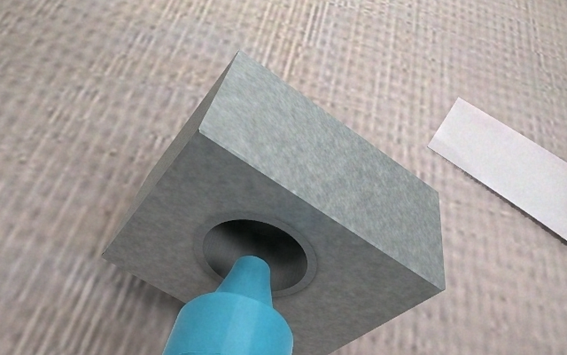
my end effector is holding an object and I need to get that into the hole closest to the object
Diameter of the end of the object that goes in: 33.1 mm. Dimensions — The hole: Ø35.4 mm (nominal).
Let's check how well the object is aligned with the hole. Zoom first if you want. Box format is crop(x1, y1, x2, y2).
crop(150, 155, 350, 355)
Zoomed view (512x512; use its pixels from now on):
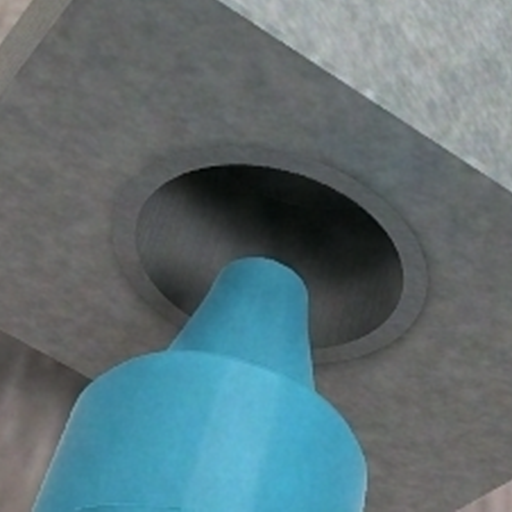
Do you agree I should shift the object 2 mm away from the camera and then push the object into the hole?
No. Swing the object's tail end 4.5° away from the camera, pivoting on its leading end. Then make that move, and guide it straight in.
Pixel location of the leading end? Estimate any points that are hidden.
(263, 285)
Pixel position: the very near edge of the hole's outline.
(293, 172)
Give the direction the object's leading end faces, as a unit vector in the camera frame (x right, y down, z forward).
[0.15, -0.59, 0.80]
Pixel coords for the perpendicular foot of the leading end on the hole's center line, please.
(258, 294)
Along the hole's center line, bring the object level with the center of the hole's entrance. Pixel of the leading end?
(272, 254)
